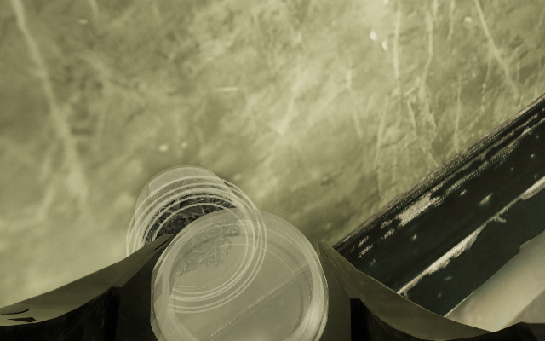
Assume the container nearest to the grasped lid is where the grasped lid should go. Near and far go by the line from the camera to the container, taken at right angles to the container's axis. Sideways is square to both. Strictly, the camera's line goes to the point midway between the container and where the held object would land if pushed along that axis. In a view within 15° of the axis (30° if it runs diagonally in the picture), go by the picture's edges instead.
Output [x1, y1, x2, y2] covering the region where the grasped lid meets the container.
[150, 81, 410, 341]
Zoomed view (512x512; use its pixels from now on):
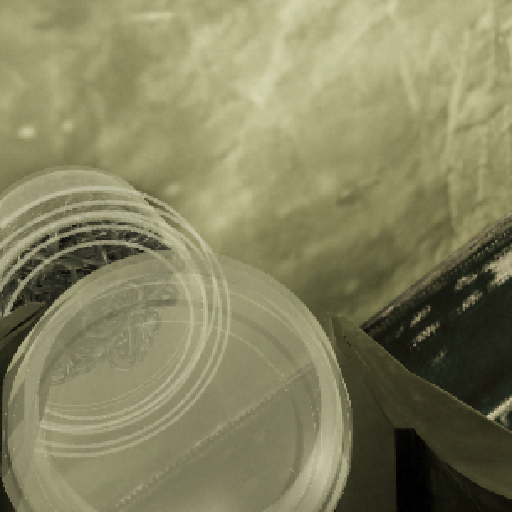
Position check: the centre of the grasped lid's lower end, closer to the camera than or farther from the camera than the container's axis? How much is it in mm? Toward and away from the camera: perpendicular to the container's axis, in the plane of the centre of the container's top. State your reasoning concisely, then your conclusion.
Leading end at (180, 407), container at (102, 333)
Gap along the axis ≈ 30.8 mm
Pushed straight on, it lands at (141, 334)
Its miss has a component of 18.4 px farther from the camera
Scale that way ≈ 4.09 px/mm
Offset = 18.4 / 4.09 = 4.5 mm
So: 4.5 mm farther
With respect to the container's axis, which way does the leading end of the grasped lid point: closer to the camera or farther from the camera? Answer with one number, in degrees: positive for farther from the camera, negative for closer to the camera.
12
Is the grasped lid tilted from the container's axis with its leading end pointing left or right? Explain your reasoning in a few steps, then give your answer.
Leading end at (180, 407)
10 mm back along its center line: (175, 436)
If it were straight, that would be at (196, 438)
The difference has a component of 18.8 px left
At about 6.2 px/mm, that's 18.8 / 6.2 = 3.0 mm
Its back end leans asin(3.0 / 10) = 17° that way, so its leading end points right
So: Right
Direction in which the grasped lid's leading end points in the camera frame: [-0.01, -0.16, 0.99]
